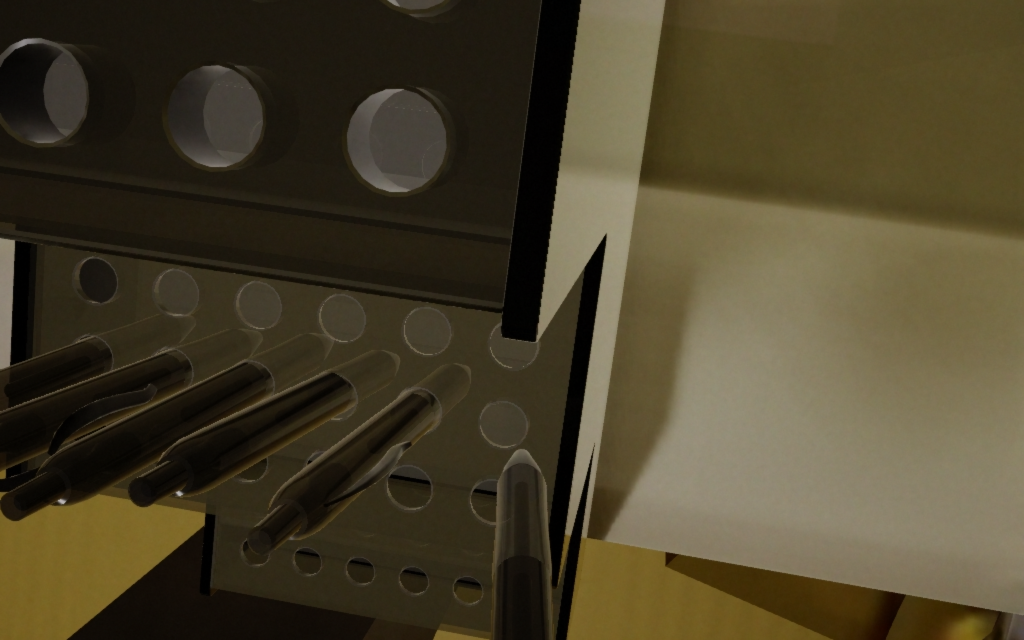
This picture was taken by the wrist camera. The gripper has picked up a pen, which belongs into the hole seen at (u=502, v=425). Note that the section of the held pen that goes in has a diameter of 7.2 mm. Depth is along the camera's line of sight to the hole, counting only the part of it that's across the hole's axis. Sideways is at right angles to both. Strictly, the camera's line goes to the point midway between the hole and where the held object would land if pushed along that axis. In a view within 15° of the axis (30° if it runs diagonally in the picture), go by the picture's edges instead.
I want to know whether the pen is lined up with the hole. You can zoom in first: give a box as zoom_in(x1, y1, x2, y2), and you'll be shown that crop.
zoom_in(450, 320, 640, 510)
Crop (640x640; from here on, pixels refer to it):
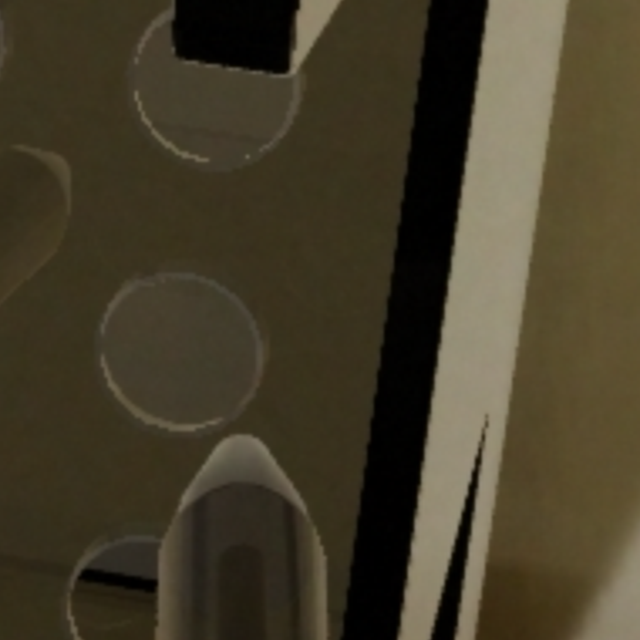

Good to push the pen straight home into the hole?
Not yet. Swing the pen's rear end 10 degrees left and 4 degrees to the near side, pivoting on its leading end. Shift the pen 0.69 cm left and 0.22 cm to the near side. Then slide it straight in.
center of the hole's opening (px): [178, 355]
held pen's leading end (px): [241, 454]
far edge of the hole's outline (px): [143, 422]
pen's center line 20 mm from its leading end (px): [241, 586]
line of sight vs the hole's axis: 17 degrees
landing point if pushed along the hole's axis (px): [253, 428]
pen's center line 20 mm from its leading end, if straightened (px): [199, 542]
